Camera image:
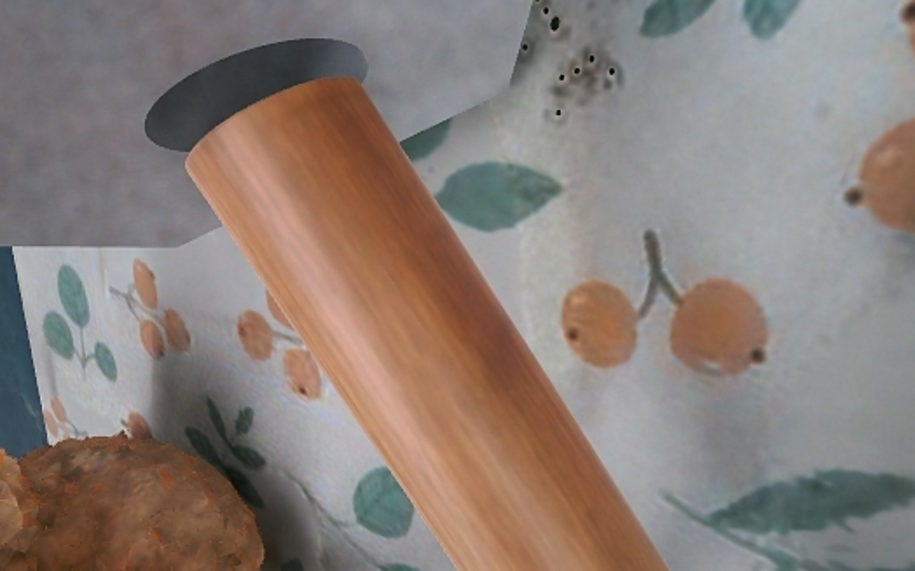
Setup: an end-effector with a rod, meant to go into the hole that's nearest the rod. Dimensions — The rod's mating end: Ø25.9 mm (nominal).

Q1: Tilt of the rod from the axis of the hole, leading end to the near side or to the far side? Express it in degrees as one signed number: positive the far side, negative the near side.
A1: -4

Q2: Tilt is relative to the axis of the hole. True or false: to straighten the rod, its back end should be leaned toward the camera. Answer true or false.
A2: true

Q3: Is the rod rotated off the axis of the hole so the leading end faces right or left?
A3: left

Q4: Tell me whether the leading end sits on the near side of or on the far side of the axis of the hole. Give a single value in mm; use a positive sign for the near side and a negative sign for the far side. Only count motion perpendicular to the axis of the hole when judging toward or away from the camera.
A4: 0.1
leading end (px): (278, 125)
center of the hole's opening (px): (267, 101)
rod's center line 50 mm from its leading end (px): (467, 412)
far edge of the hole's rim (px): (284, 134)
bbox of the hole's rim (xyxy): [145, 38, 368, 151]
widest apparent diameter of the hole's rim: 233 px
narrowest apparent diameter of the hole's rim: 92 px
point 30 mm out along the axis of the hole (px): (364, 289)
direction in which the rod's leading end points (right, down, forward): [-0.52, -0.85, -0.09]
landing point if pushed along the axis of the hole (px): (266, 101)
